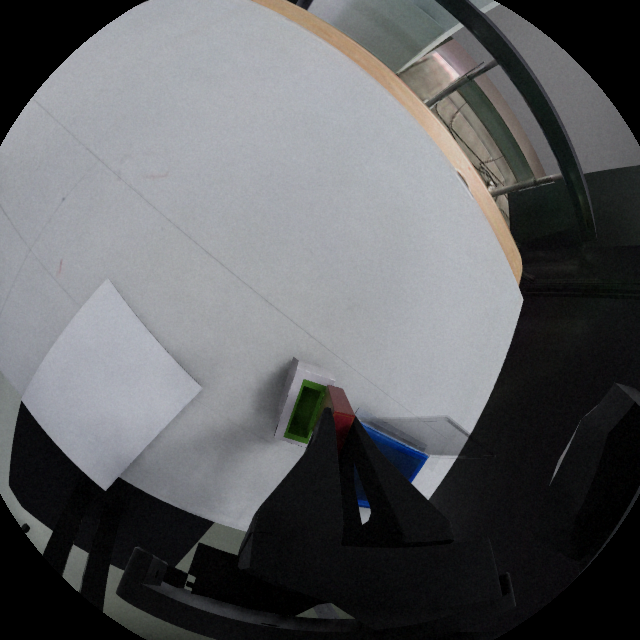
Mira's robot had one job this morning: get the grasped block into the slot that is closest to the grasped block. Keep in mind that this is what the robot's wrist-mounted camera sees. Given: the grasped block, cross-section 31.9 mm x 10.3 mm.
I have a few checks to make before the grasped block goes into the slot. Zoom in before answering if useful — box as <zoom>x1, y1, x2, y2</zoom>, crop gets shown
<zoom>250, 340, 380, 470</zoom>
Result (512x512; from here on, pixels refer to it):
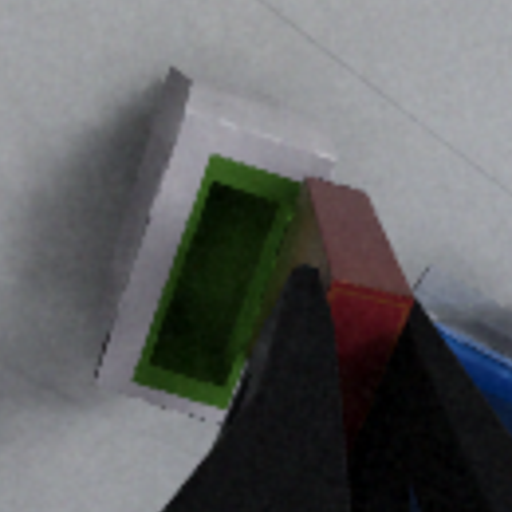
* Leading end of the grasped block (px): (304, 270)
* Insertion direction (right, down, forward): [-0.04, -0.02, 1.00]
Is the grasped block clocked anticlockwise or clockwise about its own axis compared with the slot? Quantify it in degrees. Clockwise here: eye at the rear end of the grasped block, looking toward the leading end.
Anticlockwise, 1.9°
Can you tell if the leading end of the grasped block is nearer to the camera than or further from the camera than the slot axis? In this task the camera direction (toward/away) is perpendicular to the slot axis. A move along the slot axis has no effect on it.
Nearer
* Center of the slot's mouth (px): (218, 288)
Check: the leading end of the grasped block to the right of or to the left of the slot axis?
Right
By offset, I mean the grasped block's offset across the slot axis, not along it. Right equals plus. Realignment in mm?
-14.1 mm
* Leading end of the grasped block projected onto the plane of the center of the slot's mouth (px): (302, 260)
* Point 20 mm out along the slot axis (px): (216, 339)
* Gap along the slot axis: 4.7 mm
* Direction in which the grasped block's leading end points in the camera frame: [-0.05, -0.04, 1.00]
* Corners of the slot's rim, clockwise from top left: (212, 180), (293, 206), (225, 387), (147, 364)
